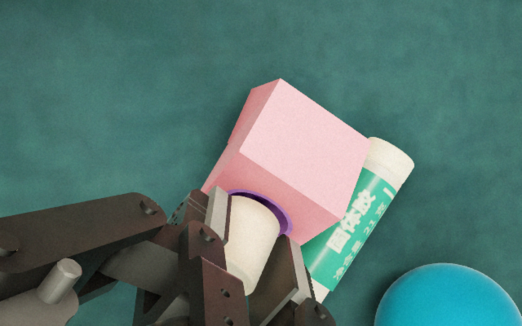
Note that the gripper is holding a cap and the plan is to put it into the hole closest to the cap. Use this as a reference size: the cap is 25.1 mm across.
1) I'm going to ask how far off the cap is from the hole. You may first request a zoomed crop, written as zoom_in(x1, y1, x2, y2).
zoom_in(190, 160, 310, 280)
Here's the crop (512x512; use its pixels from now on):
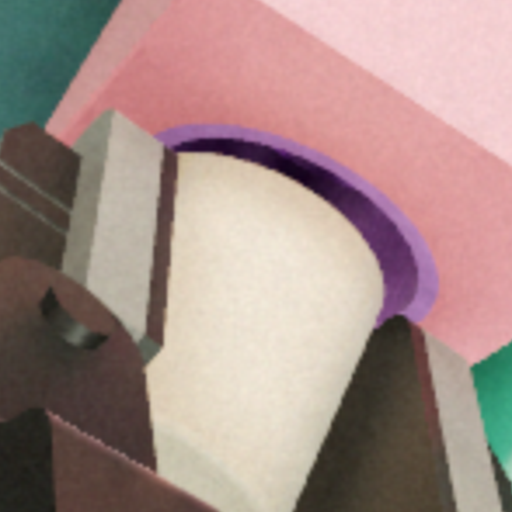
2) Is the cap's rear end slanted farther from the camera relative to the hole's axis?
no
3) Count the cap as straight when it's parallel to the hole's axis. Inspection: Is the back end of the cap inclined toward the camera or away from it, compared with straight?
The back end is inclined 3° toward the camera.
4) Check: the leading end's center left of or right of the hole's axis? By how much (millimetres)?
left, 1.9 mm
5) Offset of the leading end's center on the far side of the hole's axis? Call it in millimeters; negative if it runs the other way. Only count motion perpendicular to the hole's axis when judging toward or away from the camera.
-0.2
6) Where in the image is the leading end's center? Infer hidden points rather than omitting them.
[248, 249]
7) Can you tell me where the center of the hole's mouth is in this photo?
[281, 235]
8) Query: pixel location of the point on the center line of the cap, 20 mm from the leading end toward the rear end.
[157, 433]
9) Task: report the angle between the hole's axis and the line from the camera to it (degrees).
59 deg
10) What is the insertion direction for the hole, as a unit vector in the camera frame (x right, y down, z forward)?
[0.38, -0.71, 0.59]
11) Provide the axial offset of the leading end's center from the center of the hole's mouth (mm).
2.9 mm
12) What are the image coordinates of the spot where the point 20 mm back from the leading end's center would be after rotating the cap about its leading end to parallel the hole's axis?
[152, 437]
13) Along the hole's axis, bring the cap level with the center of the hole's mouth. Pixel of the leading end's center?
[261, 224]
